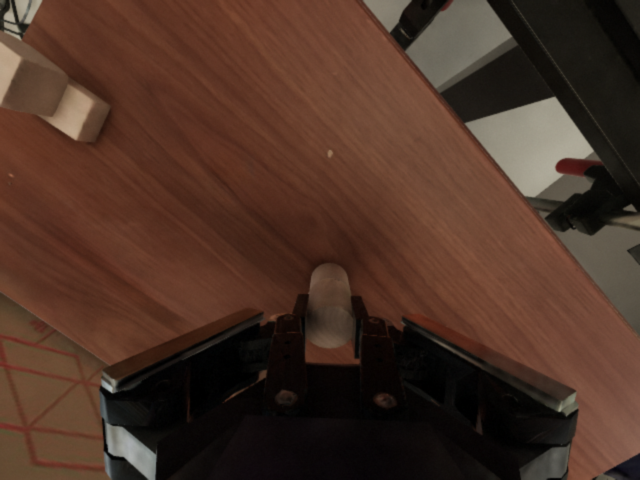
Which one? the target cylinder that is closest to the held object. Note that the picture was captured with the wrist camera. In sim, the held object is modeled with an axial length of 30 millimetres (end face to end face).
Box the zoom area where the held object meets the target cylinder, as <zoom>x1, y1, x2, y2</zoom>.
<zoom>280, 230, 380, 330</zoom>
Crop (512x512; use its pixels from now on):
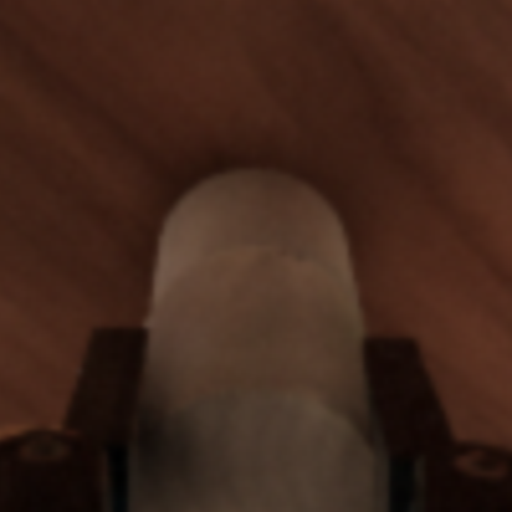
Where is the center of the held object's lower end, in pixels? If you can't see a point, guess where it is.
(254, 347)
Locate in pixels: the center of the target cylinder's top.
(256, 349)
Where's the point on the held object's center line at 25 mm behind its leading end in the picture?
(255, 470)
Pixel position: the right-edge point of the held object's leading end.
(366, 345)
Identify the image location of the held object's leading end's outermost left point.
(143, 350)
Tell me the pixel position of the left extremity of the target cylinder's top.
(146, 353)
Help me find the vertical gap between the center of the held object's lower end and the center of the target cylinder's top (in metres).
0.0043 m
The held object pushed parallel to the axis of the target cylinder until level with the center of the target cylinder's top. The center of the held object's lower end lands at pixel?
(254, 331)
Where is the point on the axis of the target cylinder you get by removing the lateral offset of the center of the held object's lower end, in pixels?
(257, 365)
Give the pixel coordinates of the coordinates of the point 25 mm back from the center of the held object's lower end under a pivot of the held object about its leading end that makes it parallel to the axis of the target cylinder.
(259, 458)
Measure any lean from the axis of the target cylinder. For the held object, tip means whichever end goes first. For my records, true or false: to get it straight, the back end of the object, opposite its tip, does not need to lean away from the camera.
True
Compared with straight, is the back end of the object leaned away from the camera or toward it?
Away from the camera
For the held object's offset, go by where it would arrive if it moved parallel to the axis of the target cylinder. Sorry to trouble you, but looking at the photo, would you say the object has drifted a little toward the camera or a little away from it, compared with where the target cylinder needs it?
toward
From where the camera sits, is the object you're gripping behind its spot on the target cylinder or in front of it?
In front
